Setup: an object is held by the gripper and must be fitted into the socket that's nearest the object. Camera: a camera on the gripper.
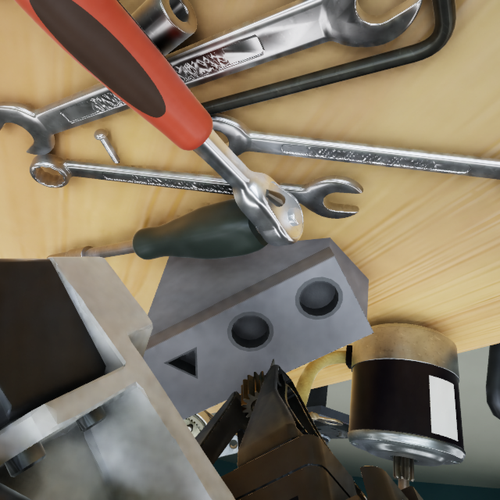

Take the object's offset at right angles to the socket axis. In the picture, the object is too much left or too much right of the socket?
Too much right
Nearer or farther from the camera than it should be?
farther
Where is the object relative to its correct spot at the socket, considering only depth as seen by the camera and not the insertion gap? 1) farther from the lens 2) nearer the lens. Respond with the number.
1
